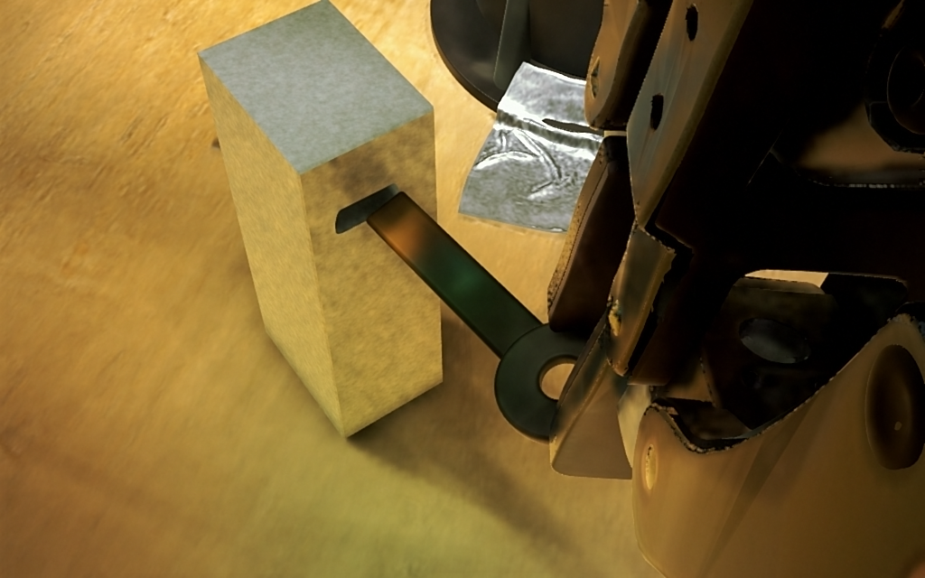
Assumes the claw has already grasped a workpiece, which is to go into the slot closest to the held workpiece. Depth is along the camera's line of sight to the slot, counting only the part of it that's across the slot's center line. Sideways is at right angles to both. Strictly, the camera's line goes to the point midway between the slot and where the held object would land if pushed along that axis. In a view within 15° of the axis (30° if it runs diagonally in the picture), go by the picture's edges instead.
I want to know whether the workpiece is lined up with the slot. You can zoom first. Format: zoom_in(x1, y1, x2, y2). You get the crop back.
zoom_in(290, 100, 540, 350)
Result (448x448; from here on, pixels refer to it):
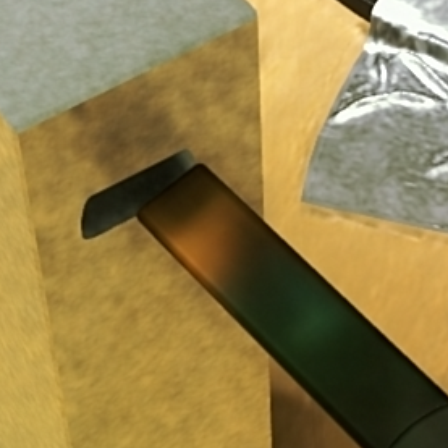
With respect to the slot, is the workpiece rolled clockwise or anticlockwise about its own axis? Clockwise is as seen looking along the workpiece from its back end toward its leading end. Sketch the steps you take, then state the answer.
Across its leading end, its midline runs from (132, 214) to (199, 159)
Matched to the slot, that would run from (130, 206) to (201, 167)
So it's rolled about 15° anticlockwise
So: anticlockwise
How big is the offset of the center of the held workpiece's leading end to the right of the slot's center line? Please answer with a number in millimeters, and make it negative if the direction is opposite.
+2.3
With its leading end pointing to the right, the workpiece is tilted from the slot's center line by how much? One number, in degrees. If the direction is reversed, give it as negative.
-4
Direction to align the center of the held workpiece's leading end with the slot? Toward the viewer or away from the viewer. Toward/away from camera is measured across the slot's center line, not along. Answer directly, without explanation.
away
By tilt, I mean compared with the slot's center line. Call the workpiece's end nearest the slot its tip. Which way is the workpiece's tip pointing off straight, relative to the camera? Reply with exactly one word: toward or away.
away
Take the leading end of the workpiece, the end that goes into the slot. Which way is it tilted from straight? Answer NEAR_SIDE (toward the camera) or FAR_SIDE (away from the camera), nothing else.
FAR_SIDE
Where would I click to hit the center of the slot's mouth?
(138, 193)
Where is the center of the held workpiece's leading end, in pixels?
(166, 186)
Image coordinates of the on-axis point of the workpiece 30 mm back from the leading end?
(370, 384)
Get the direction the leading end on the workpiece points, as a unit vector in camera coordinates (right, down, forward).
[-0.60, -0.58, 0.55]
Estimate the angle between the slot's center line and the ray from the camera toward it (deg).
54 deg
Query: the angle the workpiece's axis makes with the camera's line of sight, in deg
51 deg
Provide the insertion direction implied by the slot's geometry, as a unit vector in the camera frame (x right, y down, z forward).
[-0.57, -0.65, 0.50]
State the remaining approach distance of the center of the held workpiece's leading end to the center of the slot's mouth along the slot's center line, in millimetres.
2.0 mm
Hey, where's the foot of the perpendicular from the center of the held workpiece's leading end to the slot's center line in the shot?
(150, 207)
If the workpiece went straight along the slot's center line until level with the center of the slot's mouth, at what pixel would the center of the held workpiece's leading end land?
(154, 173)
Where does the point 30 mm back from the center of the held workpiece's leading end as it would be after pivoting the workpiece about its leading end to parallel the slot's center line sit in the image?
(359, 407)
